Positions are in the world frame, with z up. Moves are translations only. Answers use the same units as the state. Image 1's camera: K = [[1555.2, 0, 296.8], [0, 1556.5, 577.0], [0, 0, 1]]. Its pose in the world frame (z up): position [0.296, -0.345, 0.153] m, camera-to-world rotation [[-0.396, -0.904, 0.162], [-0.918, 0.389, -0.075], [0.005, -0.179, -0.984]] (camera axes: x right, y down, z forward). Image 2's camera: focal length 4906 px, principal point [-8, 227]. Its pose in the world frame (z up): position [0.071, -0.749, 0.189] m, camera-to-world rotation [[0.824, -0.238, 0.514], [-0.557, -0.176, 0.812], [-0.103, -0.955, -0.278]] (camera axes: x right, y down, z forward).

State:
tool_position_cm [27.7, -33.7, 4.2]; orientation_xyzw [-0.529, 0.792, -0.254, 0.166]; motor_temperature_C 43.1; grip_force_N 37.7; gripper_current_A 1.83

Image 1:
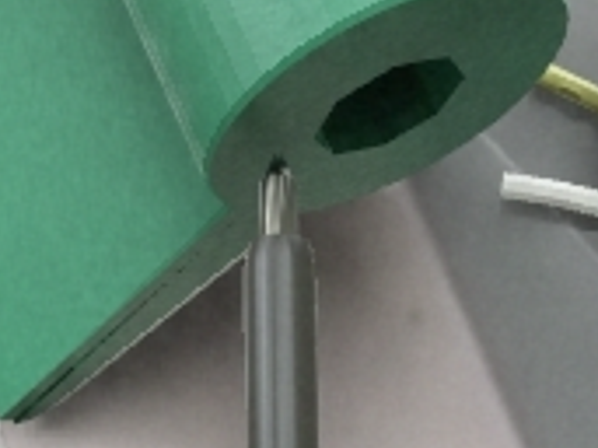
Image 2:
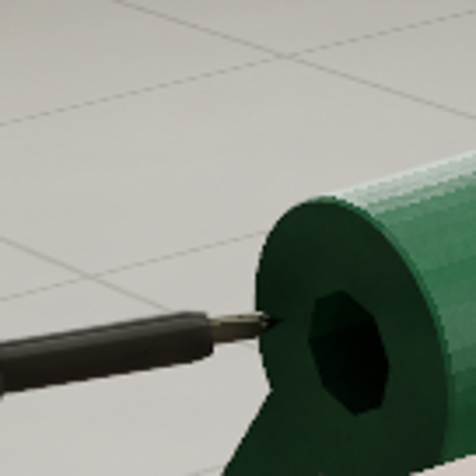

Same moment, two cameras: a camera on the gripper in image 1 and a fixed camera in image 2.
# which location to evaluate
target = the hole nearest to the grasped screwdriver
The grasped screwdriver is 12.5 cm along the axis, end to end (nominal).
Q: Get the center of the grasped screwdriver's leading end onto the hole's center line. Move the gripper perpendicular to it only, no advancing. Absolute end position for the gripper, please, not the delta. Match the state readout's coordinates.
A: [27.7, -34.7, 4.0]
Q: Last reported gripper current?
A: 1.83 A
